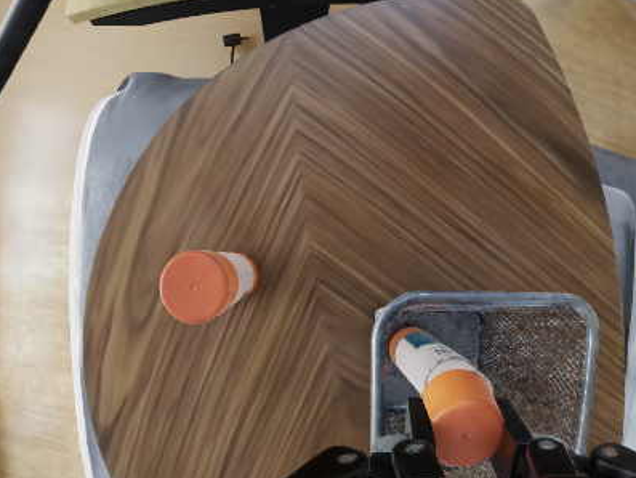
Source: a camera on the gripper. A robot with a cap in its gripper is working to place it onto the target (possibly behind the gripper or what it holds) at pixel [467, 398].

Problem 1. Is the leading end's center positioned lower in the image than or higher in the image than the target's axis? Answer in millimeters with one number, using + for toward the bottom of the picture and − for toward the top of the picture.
-3

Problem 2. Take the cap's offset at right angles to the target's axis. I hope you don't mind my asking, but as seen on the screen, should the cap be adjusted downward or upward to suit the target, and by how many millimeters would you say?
Downward, 3 mm

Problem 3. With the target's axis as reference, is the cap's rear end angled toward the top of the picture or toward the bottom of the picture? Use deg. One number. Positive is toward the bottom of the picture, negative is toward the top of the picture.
+11

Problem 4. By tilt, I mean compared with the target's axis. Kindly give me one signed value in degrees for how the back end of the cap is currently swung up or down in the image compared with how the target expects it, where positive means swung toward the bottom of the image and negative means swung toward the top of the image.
+11°

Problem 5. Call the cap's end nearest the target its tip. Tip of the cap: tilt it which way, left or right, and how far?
9° to the left

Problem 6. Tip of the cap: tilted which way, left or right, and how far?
9° to the right
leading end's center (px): [455, 401]
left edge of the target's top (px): [439, 400]
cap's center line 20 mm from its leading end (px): [464, 429]
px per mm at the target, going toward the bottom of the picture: 2.3
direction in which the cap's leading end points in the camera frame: [-0.01, -0.31, 0.95]
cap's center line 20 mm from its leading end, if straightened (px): [474, 419]
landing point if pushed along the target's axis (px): [446, 393]
